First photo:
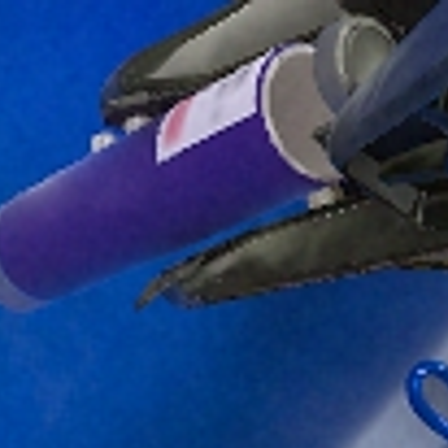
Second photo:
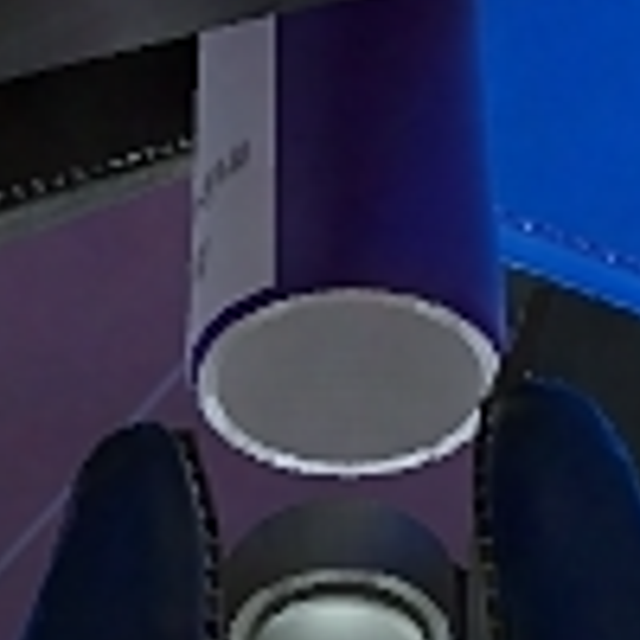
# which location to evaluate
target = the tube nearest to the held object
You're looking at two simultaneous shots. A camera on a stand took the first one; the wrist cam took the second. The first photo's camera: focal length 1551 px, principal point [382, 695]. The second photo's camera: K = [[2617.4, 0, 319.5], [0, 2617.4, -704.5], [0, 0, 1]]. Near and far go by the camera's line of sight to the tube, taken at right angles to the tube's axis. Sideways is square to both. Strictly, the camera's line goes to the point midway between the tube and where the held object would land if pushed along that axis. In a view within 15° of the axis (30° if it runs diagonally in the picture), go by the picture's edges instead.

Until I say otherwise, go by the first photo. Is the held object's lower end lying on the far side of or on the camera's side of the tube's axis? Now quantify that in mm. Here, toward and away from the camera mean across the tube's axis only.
Camera's side, 0.7 mm
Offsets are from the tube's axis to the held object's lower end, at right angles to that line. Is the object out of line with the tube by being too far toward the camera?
Yes
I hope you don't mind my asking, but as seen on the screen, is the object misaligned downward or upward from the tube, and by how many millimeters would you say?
Upward, 1.6 mm
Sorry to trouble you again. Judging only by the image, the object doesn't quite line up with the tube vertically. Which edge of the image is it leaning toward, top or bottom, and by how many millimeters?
Top, 1.6 mm
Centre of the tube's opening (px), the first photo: [315, 113]
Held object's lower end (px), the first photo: [347, 75]
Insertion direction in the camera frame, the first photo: [-0.63, 0.02, 0.78]
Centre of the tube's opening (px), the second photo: [349, 383]
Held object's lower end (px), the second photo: [338, 569]
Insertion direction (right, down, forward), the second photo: [0.00, -0.56, 0.83]
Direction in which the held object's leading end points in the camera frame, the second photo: [-0.01, -0.47, 0.88]
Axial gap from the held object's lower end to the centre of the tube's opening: 6.7 mm
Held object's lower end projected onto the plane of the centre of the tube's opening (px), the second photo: [338, 408]
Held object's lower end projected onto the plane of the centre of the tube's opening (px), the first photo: [302, 100]
